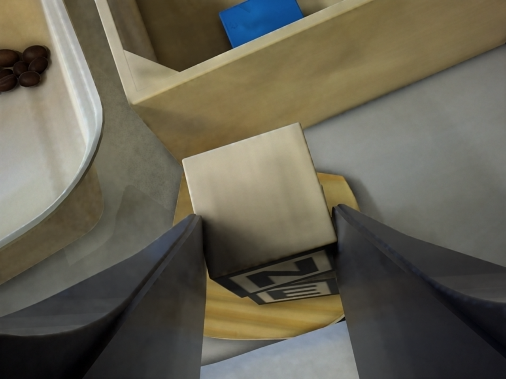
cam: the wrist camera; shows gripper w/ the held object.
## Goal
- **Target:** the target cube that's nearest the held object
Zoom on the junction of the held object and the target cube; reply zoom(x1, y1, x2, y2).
zoom(160, 139, 400, 379)
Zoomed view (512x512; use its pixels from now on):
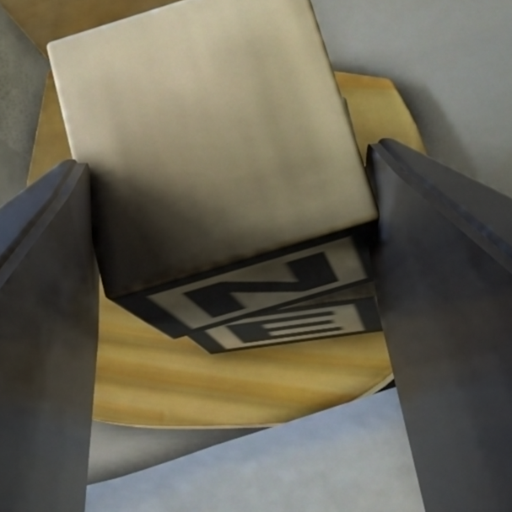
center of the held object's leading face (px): [251, 197]
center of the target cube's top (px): [257, 208]
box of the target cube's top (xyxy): [146, 93, 378, 325]
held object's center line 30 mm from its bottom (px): [208, 126]
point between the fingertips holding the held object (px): [217, 180]
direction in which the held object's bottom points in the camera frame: [0.19, 0.32, 0.93]
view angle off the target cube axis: 16°
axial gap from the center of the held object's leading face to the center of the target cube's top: 15.6 mm
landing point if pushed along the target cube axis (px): [269, 225]
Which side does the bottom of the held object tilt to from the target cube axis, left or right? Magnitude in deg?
0°
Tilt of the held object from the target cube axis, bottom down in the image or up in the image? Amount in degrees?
0°
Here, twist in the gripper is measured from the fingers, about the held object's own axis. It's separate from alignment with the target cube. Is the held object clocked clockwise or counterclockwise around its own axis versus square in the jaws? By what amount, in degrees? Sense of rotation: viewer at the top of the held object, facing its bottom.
counterclockwise, 11°
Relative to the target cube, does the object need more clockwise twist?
Yes.
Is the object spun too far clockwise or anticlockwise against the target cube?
anticlockwise
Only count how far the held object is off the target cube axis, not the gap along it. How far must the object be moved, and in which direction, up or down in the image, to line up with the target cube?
2.5 mm up
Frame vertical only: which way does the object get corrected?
Toward the top
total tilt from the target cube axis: 0°
